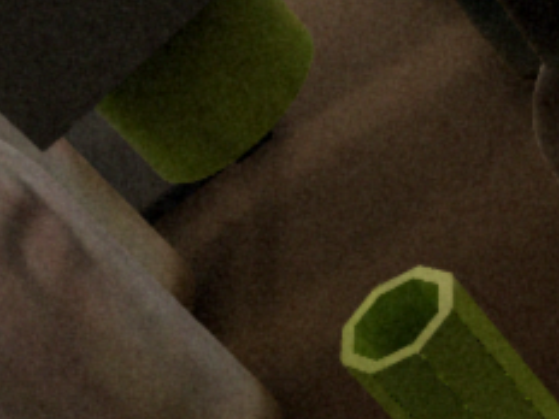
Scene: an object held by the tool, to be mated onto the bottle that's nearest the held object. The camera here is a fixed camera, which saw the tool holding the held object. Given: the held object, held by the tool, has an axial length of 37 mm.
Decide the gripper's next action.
Shift the object 1.8 mm to the left. Then slide it straight on.
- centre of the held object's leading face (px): [238, 111]
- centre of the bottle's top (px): [394, 318]
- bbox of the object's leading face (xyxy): [163, 34, 318, 188]
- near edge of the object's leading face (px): [265, 140]
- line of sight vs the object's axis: 67.9°
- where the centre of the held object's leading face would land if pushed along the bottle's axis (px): [410, 307]
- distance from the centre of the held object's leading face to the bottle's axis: 1.8 mm
